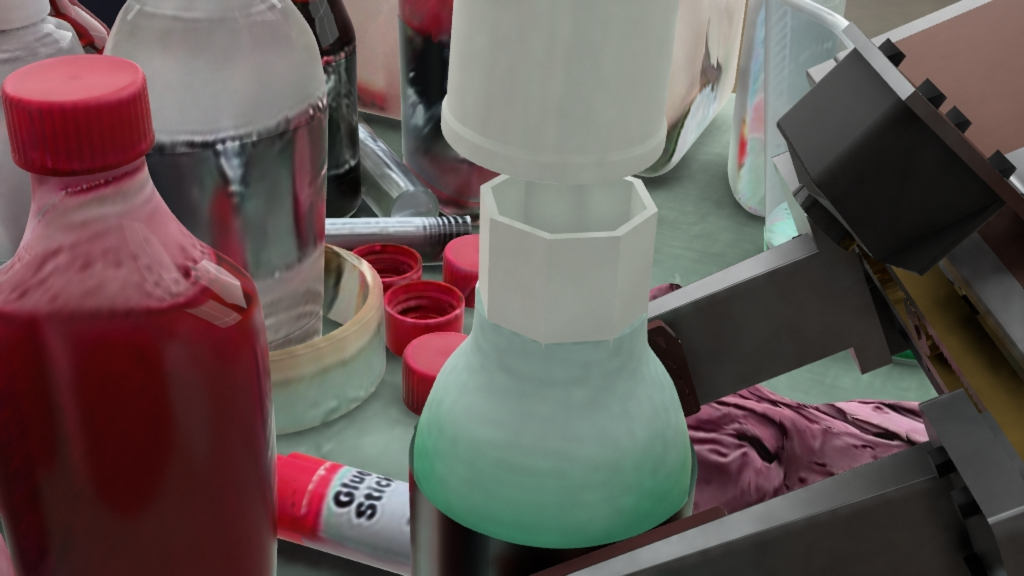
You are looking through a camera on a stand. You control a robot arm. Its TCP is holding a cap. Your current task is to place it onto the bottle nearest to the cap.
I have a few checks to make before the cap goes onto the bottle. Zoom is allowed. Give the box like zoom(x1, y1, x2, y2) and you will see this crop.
zoom(340, 0, 730, 390)
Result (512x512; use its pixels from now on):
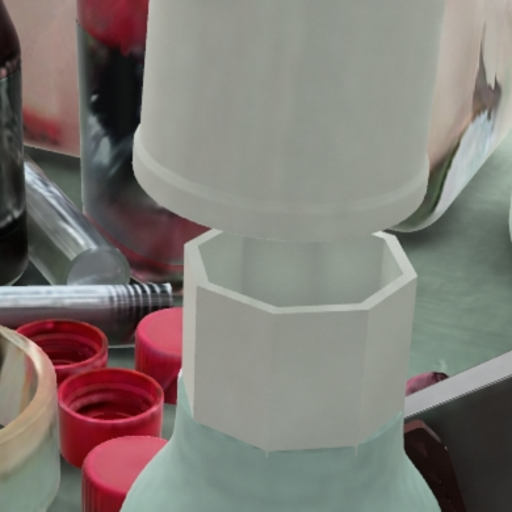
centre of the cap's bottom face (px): (278, 183)
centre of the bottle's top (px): (299, 259)
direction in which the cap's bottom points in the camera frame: [-0.08, 0.85, 0.53]
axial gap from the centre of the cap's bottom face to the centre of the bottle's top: 0.90 cm
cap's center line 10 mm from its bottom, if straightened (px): (283, 93)
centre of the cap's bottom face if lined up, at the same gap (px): (304, 184)
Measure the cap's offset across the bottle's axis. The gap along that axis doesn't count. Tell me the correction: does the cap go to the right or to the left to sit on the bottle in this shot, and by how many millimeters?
To the right, 2.8 millimeters
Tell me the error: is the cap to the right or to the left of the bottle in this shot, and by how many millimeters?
To the left, 2.8 millimeters
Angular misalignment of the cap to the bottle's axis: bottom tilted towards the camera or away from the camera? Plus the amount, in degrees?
1° away
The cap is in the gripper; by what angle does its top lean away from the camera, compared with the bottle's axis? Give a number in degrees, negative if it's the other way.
-1
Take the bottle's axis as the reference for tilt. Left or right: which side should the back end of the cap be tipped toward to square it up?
Left
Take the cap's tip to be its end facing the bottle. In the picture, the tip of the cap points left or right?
left
